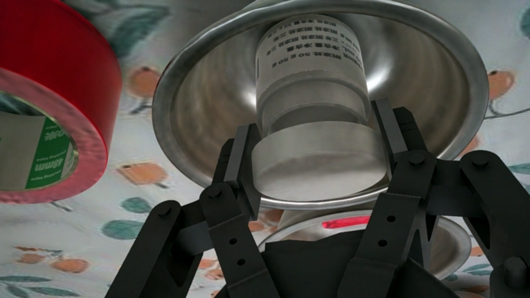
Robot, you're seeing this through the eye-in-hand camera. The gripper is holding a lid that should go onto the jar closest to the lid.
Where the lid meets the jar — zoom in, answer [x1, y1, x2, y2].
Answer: [240, 40, 460, 260]
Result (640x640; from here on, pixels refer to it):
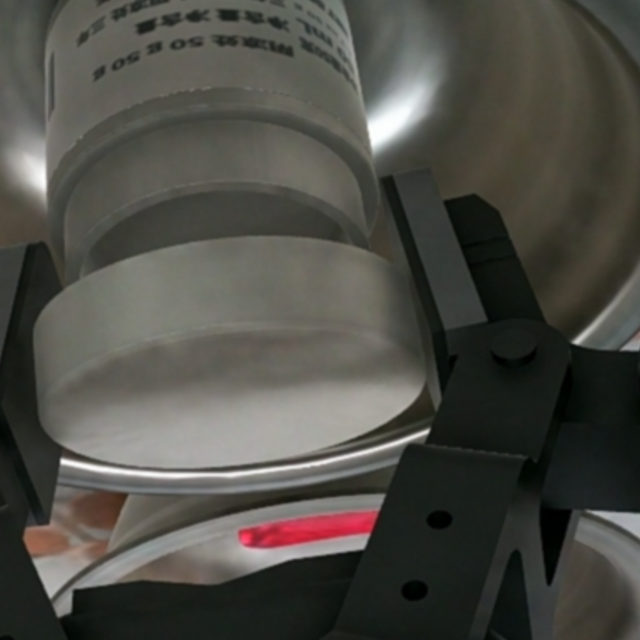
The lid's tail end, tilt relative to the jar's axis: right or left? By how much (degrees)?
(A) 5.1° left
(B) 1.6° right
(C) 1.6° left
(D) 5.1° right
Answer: B
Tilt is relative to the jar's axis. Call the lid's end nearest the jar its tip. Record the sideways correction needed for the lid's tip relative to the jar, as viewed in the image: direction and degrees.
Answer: Right, 1.6°
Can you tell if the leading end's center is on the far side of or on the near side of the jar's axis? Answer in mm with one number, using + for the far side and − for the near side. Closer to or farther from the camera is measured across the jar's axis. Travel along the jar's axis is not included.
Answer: -3.0
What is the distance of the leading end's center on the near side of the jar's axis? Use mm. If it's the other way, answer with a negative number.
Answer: 3.0
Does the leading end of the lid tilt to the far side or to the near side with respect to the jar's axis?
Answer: near side
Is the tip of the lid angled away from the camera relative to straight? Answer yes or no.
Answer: no
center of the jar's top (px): (218, 282)
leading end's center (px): (221, 322)
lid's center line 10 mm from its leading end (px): (229, 391)
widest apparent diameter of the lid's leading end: 382 px
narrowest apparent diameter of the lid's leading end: 151 px
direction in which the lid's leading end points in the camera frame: [-0.07, -0.91, 0.41]
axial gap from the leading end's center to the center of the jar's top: 9.2 mm
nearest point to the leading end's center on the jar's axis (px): (223, 335)
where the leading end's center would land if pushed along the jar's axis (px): (216, 269)
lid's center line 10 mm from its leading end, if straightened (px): (226, 384)
